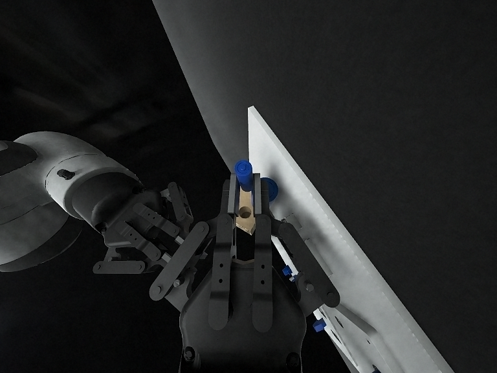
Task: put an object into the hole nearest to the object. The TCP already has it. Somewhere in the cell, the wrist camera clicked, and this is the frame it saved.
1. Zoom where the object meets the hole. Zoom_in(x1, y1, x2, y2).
zoom_in(200, 150, 300, 250)
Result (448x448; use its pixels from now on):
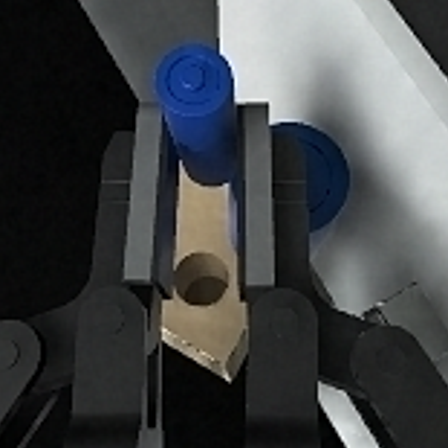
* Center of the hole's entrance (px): (201, 278)
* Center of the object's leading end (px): (211, 161)
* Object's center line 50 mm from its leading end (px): (193, 78)
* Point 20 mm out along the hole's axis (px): (195, 261)
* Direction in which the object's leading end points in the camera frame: [0.06, 0.29, 0.96]
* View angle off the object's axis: 17 deg
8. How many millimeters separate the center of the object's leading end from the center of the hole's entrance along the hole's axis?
Hard to tell from this far: about 68 to 92 mm. A closer look would settle it.
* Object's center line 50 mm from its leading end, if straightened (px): (189, 38)
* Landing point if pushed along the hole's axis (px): (228, 255)
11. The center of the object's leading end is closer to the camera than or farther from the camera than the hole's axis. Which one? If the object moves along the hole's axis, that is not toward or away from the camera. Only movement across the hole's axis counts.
Farther
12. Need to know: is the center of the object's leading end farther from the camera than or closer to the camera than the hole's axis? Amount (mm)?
Farther, 5.6 mm
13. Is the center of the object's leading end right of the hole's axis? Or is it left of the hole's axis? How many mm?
Right, 11.3 mm
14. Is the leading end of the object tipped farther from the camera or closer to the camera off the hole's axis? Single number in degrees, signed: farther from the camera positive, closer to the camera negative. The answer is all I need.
+9
